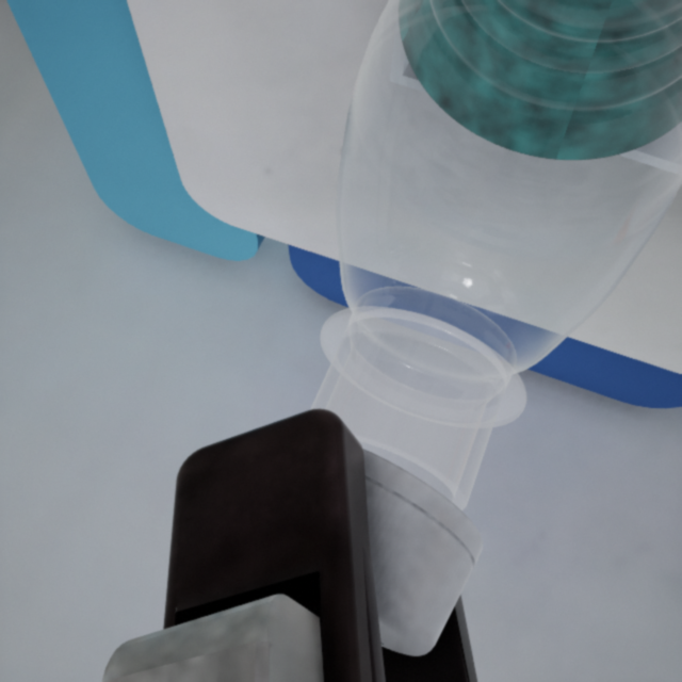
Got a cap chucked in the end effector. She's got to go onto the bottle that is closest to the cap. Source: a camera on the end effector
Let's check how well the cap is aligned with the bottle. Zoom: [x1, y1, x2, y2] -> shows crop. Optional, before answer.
[220, 292, 610, 682]
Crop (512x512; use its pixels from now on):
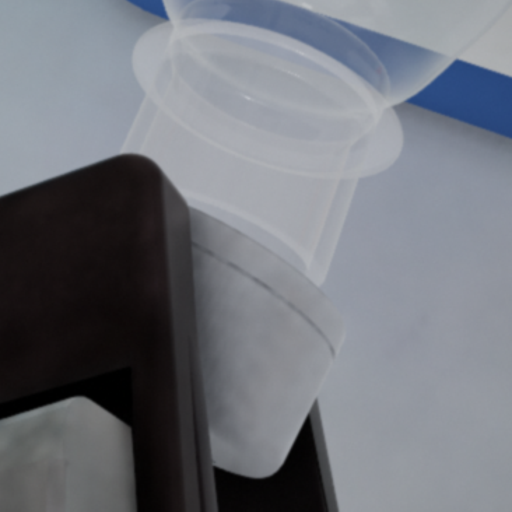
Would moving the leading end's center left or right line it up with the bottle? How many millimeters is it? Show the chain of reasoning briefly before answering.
Leading end at (203, 264), bottle at (209, 240)
Gap along the axis ≈ 2.6 mm
Pushed straight on, it lands at (212, 242)
Its miss has a component of 2.8 px right
Scale that way ≈ 9.37 px/mm
Offset = 2.8 / 9.37 = 0.3 mm
So: left, 0.3 mm
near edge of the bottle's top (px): (224, 203)
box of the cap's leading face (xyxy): [70, 178, 346, 343]
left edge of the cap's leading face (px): (70, 193)
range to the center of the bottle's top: 11.2 cm
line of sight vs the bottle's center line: 73°
